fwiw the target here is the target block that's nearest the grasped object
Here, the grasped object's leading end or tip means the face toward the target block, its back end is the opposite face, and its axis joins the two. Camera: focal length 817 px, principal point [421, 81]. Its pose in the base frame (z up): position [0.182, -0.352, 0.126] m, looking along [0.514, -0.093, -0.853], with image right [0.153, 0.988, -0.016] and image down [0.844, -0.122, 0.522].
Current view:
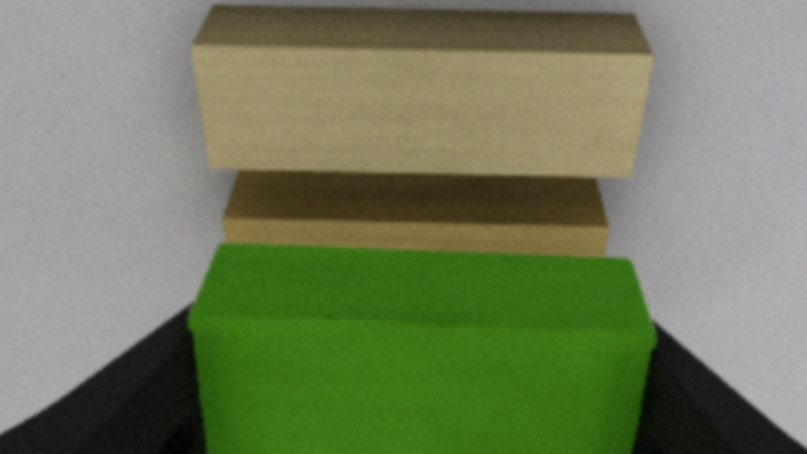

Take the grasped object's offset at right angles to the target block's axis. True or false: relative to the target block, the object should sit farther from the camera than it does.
False
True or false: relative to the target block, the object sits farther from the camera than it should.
True
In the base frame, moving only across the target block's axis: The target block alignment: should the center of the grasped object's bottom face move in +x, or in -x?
-x
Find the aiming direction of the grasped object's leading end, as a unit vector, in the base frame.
[0.11, 0.00, -0.99]
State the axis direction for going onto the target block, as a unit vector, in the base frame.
[0.00, 0.00, -1.00]
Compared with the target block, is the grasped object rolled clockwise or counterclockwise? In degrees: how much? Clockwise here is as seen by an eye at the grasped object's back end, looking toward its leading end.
clockwise, 0.4°
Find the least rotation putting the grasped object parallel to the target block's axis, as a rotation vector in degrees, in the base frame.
[0, 6, 0]
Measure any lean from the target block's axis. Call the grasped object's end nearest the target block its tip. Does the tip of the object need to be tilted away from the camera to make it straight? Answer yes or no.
no
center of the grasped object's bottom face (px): [421, 327]
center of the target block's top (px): [420, 115]
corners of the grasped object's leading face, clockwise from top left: [216, 240], [633, 256], [608, 407], [232, 391]
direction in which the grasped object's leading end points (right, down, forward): [0.03, -0.43, 0.90]
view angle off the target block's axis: 33.8°
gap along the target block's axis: 30 mm
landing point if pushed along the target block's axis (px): [424, 192]
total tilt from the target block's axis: 6.1°
